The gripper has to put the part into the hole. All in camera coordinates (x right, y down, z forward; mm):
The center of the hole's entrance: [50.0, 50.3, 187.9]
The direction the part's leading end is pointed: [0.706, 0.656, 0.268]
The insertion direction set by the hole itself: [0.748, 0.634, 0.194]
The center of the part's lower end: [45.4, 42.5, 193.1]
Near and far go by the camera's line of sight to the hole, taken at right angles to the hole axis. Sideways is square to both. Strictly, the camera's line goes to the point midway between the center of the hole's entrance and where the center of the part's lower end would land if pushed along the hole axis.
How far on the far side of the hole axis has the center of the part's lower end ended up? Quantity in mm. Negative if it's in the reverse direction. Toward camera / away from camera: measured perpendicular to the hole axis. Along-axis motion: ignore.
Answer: 7

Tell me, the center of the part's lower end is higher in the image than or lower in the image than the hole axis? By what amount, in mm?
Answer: Higher, 3 mm

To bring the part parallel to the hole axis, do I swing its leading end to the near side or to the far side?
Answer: Near side

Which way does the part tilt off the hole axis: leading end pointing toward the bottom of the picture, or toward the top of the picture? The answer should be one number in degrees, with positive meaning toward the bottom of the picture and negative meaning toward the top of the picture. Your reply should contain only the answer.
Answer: 2
